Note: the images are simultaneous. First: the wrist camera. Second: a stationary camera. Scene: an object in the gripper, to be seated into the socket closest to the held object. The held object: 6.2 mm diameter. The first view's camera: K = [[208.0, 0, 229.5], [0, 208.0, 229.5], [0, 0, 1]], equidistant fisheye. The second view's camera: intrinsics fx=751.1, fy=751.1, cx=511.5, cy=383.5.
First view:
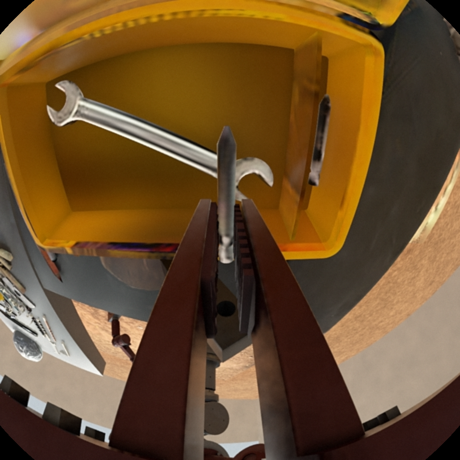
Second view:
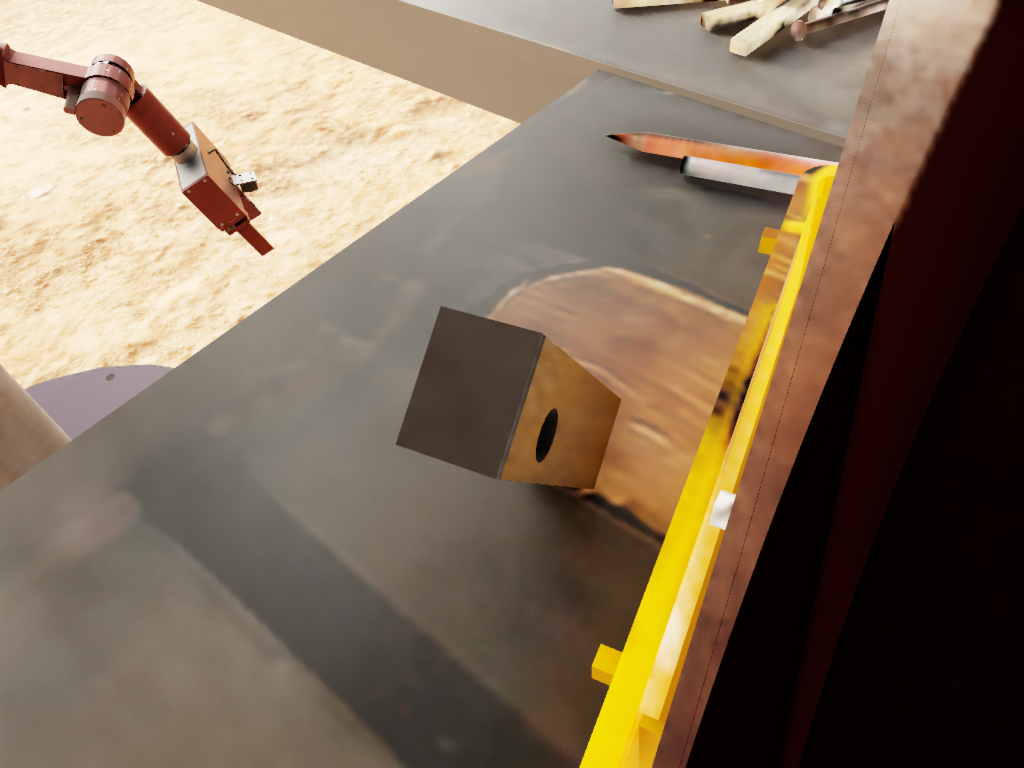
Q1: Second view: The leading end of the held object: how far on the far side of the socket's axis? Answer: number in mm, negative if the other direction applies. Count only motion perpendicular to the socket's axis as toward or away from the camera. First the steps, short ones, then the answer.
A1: The second view: leading end at x=713, y=506, socket at x=547, y=435
The first view: leading end at x=226, y=259, socket at x=225, y=308
Let g be the gap along the axis, d the offset away from the second view's camera, and s the offset downward in the second view
s ≈ 2.9 mm
In the second view it looks 30.2 mm out along the axis: 0.96 g + 0.27 d = 30.2
In the first view it looks 0.1 mm across the axis (right is positive): -0.57 d + 0.82 s = 0.1
Solving: g = 30.3 mm, d = 4.0 mm
Answer: 4.0
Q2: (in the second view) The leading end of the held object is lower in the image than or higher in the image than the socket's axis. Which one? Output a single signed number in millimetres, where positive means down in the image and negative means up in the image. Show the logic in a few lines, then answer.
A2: Leading end at x=713, y=506, socket at x=547, y=435
Gap along the axis ≈ 30.3 mm
Pushed straight in, it lands at x=547, y=452
Its miss has a component of 16.0 px down in the image
Scale that way ≈ 5.59 px/mm
Offset = 16.0 / 5.59 = 2.9 mm
Answer: 2.9
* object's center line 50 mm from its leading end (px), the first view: x=226, y=135
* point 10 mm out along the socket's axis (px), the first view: x=225, y=297
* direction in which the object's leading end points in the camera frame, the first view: [-0.01, 0.85, 0.52]
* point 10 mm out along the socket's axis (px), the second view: x=600, y=452
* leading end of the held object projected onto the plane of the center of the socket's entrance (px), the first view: x=226, y=300
